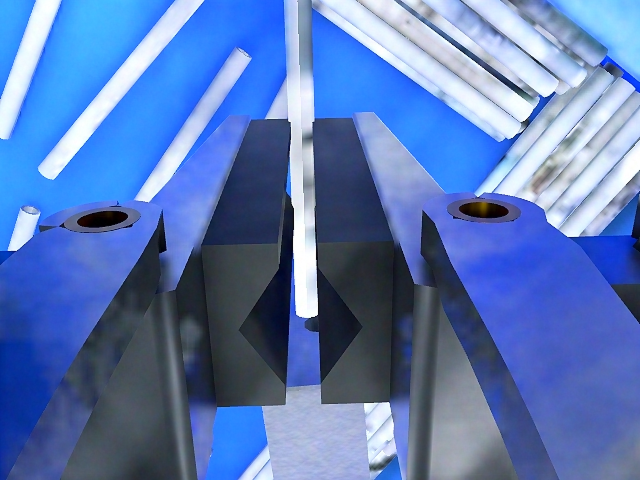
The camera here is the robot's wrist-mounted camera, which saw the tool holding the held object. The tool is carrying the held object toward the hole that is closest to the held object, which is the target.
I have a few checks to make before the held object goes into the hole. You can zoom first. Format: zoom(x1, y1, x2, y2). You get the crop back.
zoom(220, 160, 400, 340)
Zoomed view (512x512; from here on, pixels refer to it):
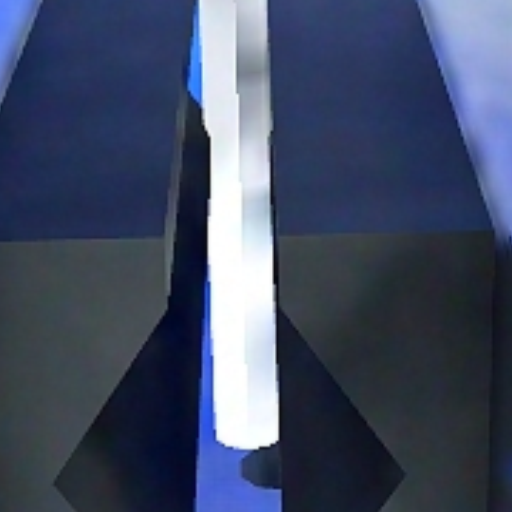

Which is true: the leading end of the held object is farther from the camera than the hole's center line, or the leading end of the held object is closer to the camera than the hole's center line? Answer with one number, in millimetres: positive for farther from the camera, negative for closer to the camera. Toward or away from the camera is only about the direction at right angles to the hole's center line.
0

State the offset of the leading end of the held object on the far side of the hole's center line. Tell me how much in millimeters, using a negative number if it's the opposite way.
0

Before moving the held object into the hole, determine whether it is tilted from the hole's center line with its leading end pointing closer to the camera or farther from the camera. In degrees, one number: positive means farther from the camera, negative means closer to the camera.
-1.9

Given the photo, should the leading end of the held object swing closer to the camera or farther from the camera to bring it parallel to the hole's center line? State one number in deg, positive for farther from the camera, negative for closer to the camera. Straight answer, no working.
1.9
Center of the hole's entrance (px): (287, 463)
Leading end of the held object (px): (249, 432)
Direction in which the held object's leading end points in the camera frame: [0.02, 0.93, 0.37]
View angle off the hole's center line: 58.9°
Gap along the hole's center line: 3 mm
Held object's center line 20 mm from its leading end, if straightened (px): (219, 180)
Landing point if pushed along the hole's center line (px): (253, 469)
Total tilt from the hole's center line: 4.5°
